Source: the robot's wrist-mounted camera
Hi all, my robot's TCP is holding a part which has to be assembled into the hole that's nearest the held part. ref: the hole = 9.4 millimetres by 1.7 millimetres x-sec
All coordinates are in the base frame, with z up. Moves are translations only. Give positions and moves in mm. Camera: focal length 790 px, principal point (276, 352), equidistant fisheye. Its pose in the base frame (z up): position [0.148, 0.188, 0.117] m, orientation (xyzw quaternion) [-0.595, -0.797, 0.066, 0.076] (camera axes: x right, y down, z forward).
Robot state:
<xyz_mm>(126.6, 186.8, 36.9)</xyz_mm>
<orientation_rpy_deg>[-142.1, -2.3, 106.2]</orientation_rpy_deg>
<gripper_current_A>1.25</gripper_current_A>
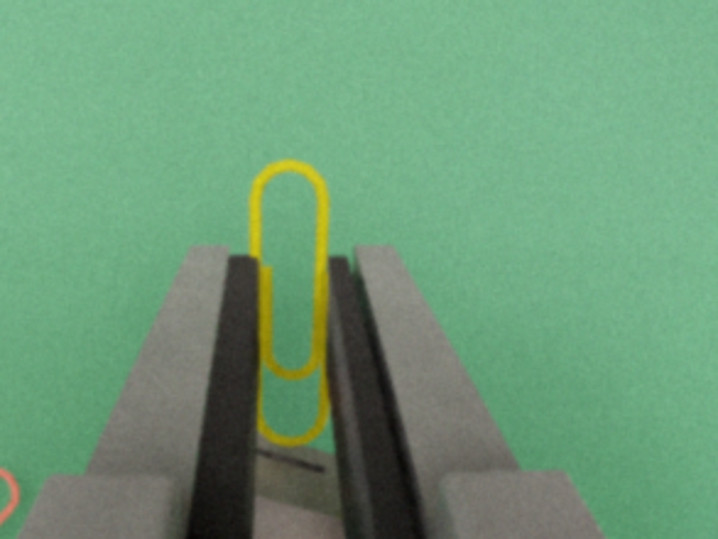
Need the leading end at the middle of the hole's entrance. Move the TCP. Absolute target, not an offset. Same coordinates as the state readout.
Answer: (128.1, 187.1, 36.6)

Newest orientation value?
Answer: [-142.1, -2.3, 106.2]

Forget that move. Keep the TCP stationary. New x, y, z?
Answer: (126.6, 186.8, 36.9)
